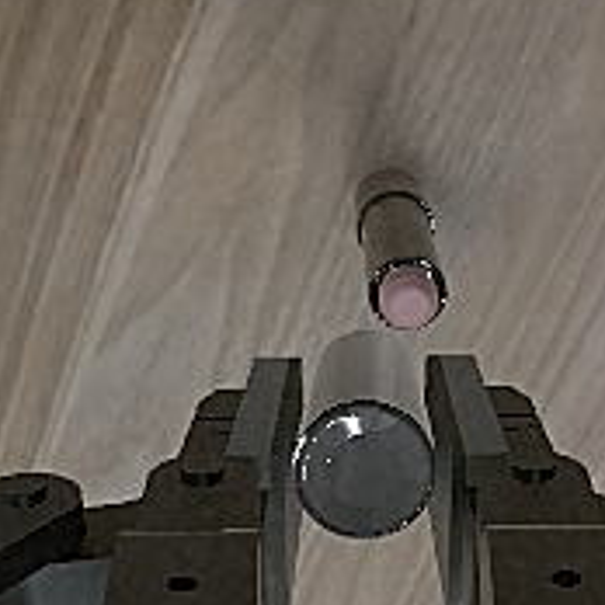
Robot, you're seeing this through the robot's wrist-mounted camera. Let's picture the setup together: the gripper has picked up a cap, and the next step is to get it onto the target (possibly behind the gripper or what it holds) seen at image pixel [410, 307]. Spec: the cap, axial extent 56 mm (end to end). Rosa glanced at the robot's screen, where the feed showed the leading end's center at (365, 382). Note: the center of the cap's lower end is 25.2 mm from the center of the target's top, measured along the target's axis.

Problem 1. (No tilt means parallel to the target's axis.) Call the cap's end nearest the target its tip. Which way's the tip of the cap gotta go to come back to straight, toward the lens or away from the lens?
Toward
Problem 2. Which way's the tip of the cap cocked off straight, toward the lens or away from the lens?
Away
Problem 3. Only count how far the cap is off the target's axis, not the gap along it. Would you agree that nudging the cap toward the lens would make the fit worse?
No
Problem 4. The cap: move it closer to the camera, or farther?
Closer
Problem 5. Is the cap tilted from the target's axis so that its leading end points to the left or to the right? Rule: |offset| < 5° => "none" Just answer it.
none
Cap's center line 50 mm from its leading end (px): (365, 459)
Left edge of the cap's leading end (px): (312, 389)
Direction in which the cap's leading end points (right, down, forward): [0.01, -0.04, 1.00]
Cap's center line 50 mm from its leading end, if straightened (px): (378, 549)
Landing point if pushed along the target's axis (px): (361, 324)
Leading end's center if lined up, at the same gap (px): (420, 363)
